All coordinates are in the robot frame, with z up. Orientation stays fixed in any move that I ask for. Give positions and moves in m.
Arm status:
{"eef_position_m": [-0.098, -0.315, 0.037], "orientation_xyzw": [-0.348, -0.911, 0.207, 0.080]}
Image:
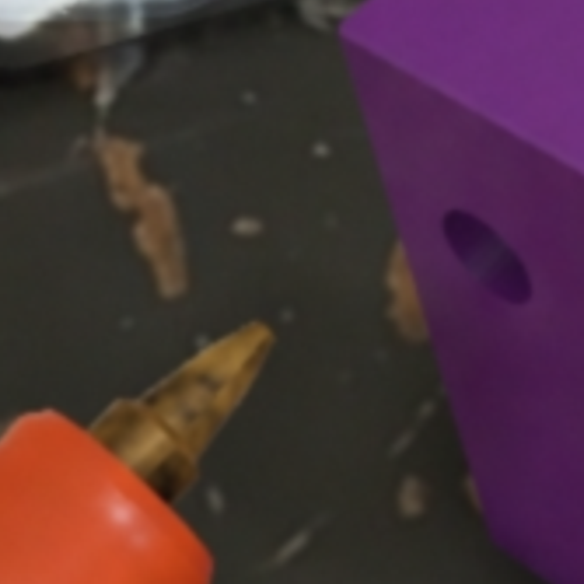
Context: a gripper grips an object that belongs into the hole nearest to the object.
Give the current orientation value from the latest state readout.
[-0.348, -0.911, 0.207, 0.080]
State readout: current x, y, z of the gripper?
[-0.098, -0.315, 0.037]
